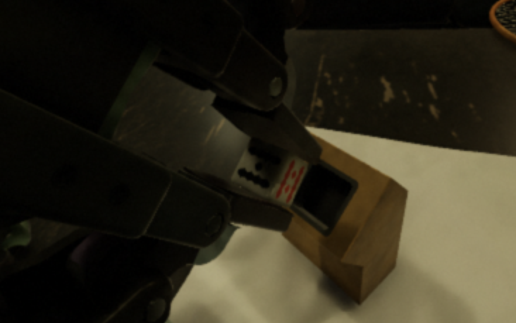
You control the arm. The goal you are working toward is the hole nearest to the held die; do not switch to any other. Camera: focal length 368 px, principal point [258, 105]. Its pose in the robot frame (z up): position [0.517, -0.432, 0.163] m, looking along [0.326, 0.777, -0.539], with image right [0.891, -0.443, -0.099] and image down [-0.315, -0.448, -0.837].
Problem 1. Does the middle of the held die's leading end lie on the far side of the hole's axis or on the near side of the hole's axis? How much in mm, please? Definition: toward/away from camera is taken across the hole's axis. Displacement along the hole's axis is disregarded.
far side, 1.5 mm
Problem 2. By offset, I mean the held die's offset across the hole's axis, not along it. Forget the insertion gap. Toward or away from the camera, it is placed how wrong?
Too far away from the camera
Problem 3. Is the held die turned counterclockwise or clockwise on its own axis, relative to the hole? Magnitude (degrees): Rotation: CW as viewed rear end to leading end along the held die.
counterclockwise, 9°
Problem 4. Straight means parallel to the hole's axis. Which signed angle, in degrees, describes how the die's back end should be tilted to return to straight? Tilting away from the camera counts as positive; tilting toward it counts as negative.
+6°
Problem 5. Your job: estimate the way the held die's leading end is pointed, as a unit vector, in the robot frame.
[0.56, 0.22, -0.80]
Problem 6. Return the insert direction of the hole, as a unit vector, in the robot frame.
[0.63, 0.13, -0.77]
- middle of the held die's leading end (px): [281, 177]
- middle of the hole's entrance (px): [320, 194]
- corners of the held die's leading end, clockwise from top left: [272, 148], [310, 164], [290, 210], [253, 190]
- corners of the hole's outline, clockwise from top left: [314, 160], [353, 185], [326, 231], [289, 202]
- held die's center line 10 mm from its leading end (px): [267, 170]
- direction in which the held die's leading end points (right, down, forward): [0.48, 0.39, 0.78]
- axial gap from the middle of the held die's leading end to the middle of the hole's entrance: 25.9 mm
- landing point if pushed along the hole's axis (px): [316, 194]
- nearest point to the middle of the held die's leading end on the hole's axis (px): [285, 177]
